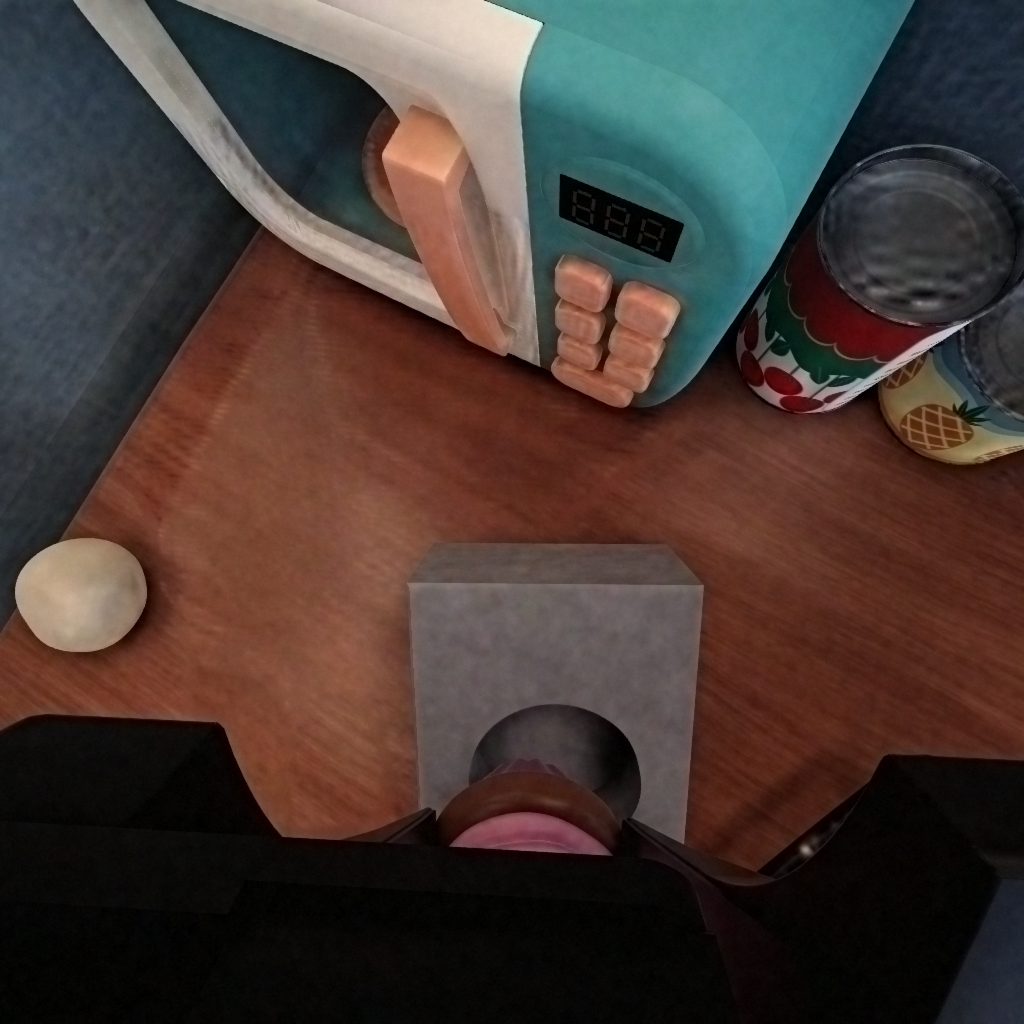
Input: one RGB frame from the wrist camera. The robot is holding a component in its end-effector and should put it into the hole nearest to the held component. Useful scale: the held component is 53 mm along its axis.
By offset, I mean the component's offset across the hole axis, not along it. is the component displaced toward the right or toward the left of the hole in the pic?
toward the left

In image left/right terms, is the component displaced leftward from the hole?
Yes

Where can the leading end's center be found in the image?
(527, 794)

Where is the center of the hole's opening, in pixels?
(554, 782)

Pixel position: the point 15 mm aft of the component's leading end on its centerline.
(527, 836)

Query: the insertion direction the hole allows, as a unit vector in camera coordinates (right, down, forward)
[0.04, -0.21, 0.98]

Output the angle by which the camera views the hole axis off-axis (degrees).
40°

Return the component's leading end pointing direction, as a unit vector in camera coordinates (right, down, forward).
[0.03, -0.23, 0.97]

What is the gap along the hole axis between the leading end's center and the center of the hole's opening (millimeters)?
5.8 mm

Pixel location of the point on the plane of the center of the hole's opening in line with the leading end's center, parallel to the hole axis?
(528, 780)

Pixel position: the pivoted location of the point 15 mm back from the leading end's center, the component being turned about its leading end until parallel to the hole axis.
(527, 835)
